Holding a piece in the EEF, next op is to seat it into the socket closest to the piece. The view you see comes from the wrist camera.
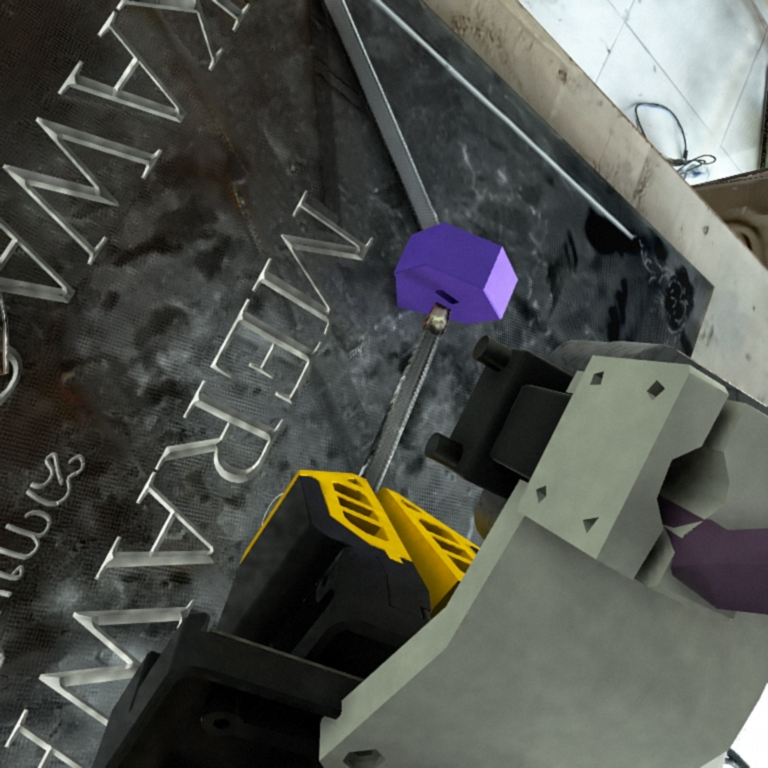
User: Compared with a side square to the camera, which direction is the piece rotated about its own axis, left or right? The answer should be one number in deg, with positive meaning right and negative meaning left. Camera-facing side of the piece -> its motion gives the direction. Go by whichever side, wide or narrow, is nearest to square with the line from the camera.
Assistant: 19
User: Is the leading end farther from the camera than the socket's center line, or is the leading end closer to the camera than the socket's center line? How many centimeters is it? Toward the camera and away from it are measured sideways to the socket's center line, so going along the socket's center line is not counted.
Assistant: 0.30 cm closer
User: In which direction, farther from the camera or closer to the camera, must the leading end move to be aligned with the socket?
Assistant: Farther
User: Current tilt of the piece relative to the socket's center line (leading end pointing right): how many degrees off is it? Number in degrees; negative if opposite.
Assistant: -1
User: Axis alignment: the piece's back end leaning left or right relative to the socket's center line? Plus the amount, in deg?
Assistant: 1 degree right
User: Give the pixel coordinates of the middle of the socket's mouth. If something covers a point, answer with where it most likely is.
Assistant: (446, 297)
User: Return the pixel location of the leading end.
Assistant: (443, 305)
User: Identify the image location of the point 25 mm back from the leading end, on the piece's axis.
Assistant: (416, 370)
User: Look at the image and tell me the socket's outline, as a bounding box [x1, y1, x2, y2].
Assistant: [433, 289, 460, 304]
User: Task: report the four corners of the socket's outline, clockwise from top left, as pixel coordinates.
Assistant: (433, 291), (441, 289), (460, 302), (451, 304)
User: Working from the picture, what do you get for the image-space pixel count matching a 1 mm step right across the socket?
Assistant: 2.9
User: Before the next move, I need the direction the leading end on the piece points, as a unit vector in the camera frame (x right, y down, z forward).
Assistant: [0.39, -0.90, 0.21]
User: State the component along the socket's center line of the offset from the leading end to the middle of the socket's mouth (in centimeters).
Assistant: 0.46
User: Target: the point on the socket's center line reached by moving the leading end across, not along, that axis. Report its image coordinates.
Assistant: (441, 308)
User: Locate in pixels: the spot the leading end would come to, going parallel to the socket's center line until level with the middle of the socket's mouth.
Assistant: (448, 294)
